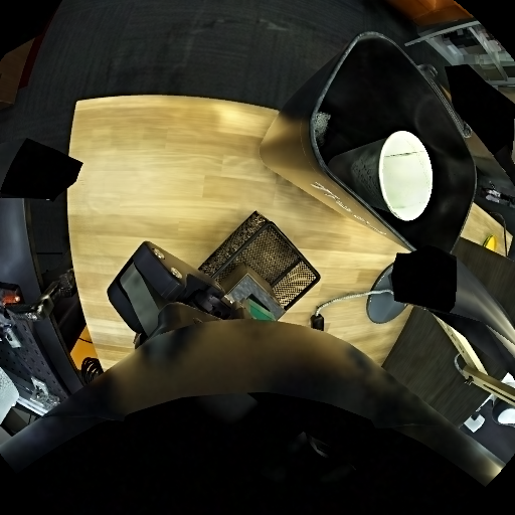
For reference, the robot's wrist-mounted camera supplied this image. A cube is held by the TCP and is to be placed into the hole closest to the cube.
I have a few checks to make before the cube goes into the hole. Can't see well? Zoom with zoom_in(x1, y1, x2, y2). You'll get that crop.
zoom_in(190, 240, 300, 350)
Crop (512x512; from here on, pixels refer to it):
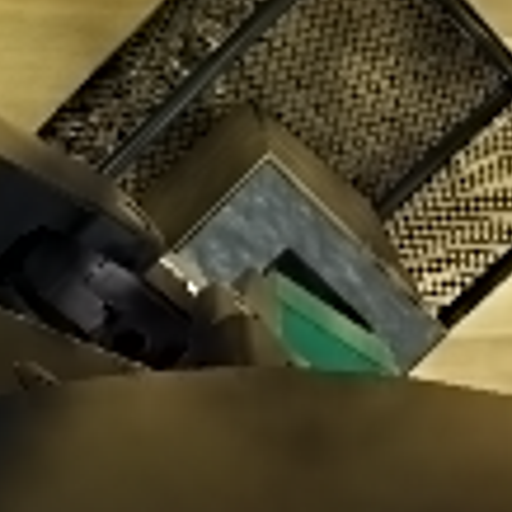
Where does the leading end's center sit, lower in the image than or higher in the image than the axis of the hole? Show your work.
Leading end at (291, 363), hole at (289, 331)
Gap along the axis ≈ 44.6 mm
Pushed straight in, it lands at (290, 314)
Its miss has a component of 17.1 px toward the top of the picture
Scale that way ≈ 4.4 px/mm
Offset = 17.1 / 4.4 = 3.9 mm
So: higher
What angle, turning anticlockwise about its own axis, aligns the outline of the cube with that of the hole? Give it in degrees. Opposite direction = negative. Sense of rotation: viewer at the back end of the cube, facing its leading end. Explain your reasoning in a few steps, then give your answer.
Across its leading end, its midline runs from (231, 323) to (349, 401)
Matched to the hole, that would run from (239, 314) to (341, 410)
So it's rolled about 10° anticlockwise
So: -10
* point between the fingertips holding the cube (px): (285, 390)
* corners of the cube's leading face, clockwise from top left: (272, 266), (390, 345), (309, 455), (192, 379)
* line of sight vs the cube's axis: 14°
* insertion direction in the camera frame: [-0.03, 0.02, 1.00]
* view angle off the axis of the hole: 12°
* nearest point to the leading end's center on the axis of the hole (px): (290, 384)
